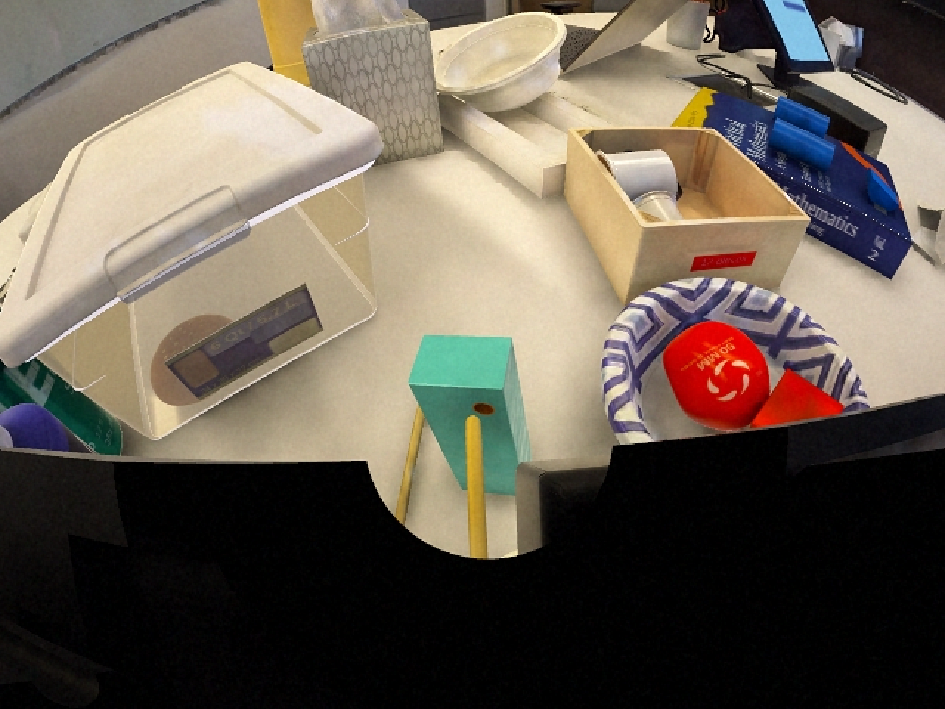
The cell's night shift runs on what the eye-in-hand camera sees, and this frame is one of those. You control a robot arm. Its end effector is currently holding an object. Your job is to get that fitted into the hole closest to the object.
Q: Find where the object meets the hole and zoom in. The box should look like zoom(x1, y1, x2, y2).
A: zoom(380, 370, 530, 520)
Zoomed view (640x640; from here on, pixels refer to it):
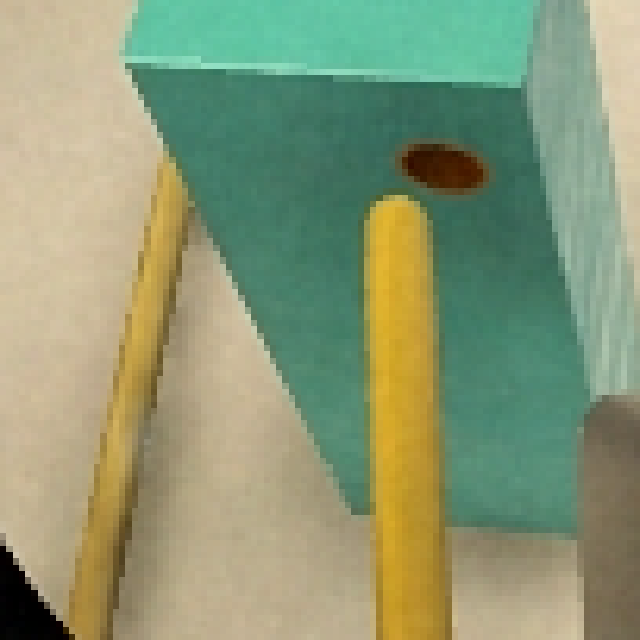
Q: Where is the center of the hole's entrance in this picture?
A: [443, 168]
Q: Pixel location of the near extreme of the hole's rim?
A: [447, 148]
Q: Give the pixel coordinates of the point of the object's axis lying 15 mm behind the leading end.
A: [404, 398]
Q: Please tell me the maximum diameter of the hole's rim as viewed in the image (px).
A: 79
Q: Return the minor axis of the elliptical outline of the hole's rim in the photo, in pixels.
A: 41
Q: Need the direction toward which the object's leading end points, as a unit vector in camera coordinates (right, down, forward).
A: [-0.03, -0.78, 0.62]
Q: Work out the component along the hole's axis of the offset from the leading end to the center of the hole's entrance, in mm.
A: 6.5
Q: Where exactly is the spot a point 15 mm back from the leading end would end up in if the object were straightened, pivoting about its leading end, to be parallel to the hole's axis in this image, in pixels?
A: [355, 395]
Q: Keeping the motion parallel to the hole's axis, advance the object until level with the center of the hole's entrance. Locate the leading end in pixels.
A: [413, 132]
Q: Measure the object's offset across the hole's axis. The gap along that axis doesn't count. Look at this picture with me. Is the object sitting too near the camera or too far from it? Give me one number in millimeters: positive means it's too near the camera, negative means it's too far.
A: +4.1 mm
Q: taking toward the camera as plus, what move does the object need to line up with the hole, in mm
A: -4.1 mm
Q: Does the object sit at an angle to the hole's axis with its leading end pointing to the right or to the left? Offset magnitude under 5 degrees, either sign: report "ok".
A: Left
